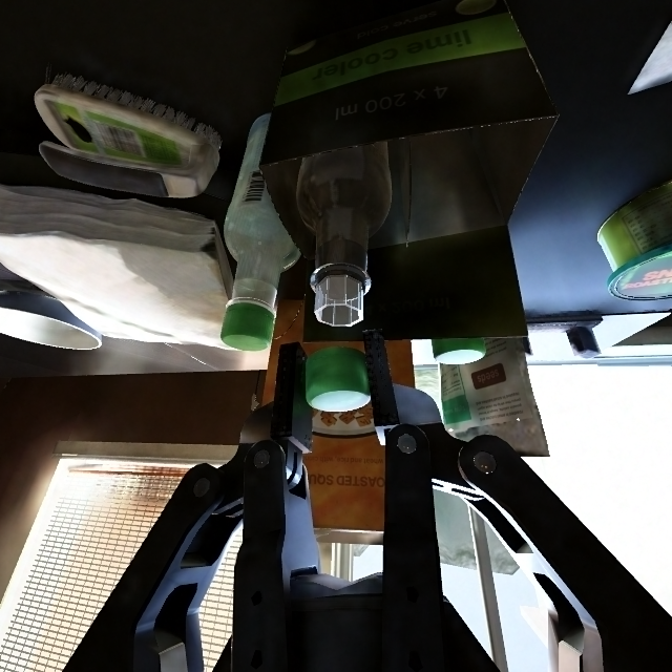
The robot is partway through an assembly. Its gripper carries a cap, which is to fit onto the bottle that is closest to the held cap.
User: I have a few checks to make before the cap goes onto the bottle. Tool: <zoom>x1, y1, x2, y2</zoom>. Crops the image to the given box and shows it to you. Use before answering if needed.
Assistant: <zoom>250, 260, 430, 440</zoom>
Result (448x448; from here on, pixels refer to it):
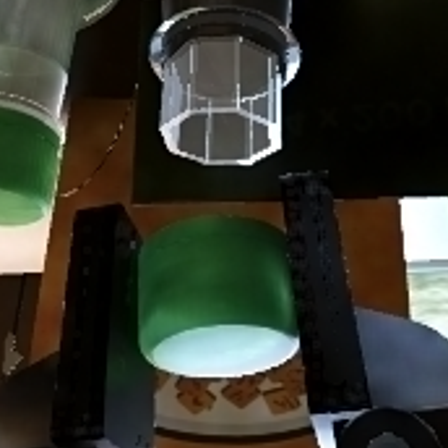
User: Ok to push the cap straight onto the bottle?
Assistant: No. Tilt the cap's back end 5 degrees left and 10 degrees away from the camera, pivoting on its leading end. Move the cap 9 mm towards the camera. Then push it straight on.
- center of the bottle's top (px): (221, 138)
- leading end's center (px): (216, 255)
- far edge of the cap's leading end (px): (215, 289)
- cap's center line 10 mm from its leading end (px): (219, 310)
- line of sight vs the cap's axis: 61 degrees
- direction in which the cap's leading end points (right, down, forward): [-0.05, -0.83, 0.56]
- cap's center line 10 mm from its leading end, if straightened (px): (213, 314)
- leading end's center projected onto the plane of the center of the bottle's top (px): (219, 162)
